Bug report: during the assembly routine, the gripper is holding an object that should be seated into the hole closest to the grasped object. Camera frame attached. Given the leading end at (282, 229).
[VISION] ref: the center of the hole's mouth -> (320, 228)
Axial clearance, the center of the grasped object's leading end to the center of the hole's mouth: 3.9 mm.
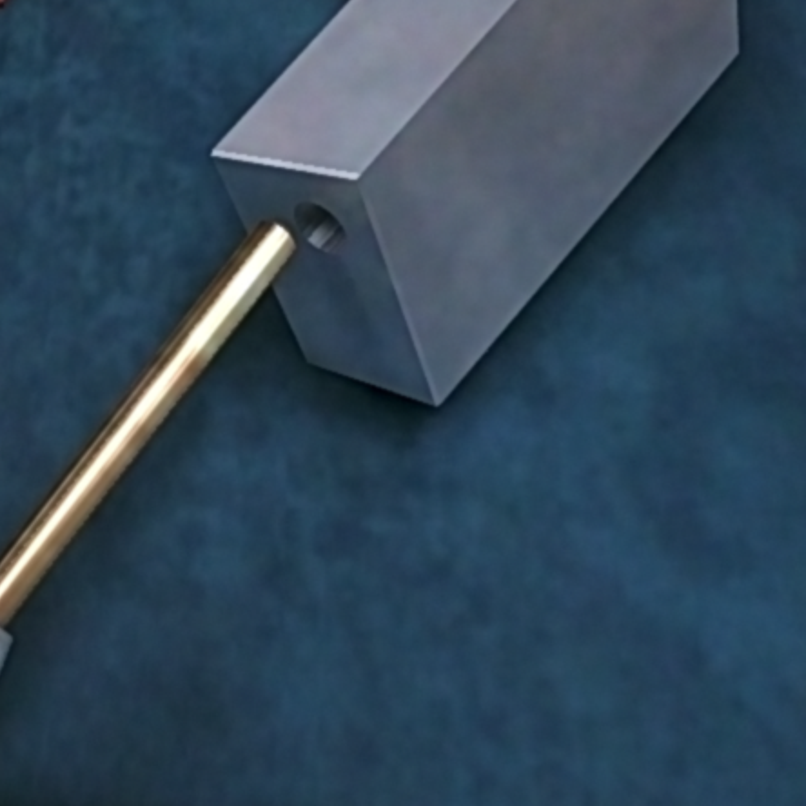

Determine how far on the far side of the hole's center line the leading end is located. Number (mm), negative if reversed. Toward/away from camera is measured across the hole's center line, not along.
-2
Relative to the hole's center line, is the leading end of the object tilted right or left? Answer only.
Left
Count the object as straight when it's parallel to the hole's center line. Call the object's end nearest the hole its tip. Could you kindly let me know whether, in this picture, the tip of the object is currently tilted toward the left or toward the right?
The tip is tilted toward the left.
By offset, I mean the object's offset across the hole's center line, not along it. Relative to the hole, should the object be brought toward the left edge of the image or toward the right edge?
It should be brought toward the right edge.
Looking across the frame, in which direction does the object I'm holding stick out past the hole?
To the left.
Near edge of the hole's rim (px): (333, 215)
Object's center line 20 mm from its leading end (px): (150, 400)
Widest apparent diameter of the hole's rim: 67 px
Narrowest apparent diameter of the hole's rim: 35 px
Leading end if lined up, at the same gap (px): (294, 258)
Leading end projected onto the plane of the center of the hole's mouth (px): (309, 199)
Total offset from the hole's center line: 3 mm
